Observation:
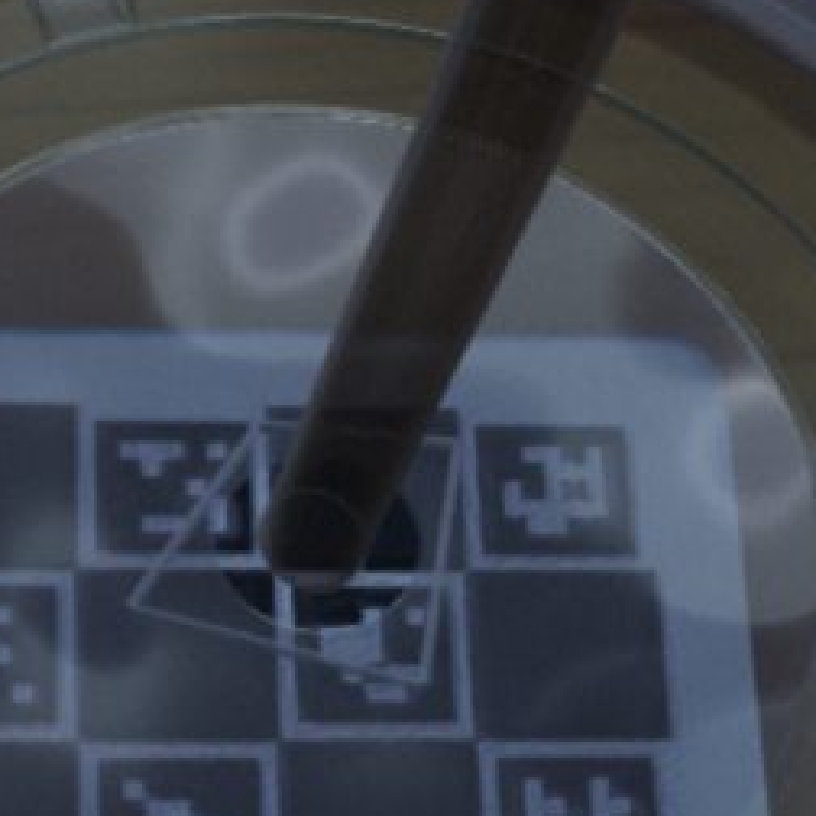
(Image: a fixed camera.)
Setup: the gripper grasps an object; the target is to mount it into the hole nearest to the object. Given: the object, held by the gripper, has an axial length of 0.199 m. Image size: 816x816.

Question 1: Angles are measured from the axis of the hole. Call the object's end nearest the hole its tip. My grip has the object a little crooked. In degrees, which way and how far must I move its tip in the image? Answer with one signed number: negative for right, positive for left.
-9.1°
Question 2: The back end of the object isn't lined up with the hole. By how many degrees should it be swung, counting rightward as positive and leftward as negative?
-9.1°
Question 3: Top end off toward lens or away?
toward
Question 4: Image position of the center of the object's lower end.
(312, 540)
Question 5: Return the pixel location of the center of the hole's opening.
(312, 558)
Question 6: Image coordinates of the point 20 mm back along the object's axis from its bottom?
(389, 364)
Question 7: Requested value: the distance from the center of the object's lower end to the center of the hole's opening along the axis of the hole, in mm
1.3
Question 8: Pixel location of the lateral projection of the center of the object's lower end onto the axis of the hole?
(313, 544)
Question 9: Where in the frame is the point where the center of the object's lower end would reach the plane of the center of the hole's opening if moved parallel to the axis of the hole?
(311, 555)
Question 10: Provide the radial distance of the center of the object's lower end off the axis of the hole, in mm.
0.2
